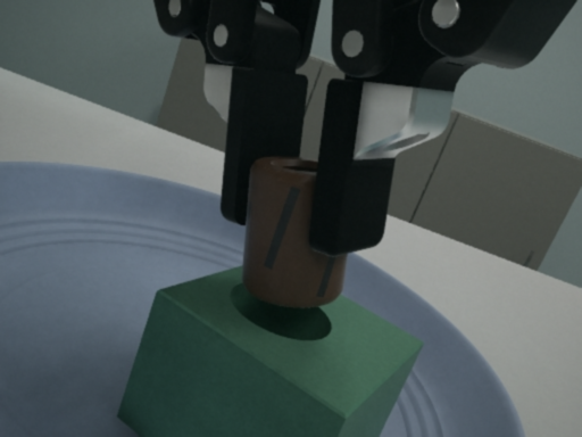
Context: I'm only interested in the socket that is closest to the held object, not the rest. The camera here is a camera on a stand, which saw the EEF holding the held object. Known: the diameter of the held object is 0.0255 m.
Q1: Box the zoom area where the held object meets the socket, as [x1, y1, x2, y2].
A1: [160, 80, 500, 420]
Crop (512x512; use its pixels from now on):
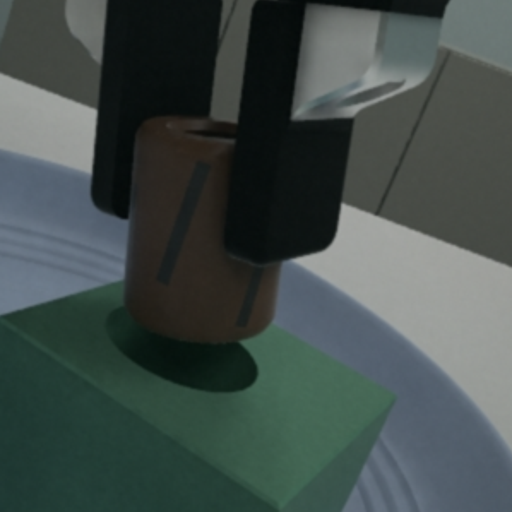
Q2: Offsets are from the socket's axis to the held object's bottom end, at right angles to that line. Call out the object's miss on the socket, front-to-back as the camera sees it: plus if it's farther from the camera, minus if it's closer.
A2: -1 mm
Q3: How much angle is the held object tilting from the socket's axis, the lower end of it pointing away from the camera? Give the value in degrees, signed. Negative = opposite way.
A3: -1
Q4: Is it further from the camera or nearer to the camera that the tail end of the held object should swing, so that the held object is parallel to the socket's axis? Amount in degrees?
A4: nearer, 1 degree
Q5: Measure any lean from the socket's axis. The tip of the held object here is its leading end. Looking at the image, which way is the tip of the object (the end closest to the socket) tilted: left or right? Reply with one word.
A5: right
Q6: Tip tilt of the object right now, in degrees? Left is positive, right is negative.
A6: -14°
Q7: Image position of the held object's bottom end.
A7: (197, 314)
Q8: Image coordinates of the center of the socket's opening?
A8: (182, 345)
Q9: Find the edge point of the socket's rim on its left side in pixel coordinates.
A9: (107, 315)
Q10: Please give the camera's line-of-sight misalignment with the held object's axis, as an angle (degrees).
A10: 68 degrees
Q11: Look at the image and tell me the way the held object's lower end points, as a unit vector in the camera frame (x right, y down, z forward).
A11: [-0.10, 0.96, 0.25]
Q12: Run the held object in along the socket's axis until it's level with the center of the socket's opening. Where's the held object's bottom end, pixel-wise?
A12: (184, 350)
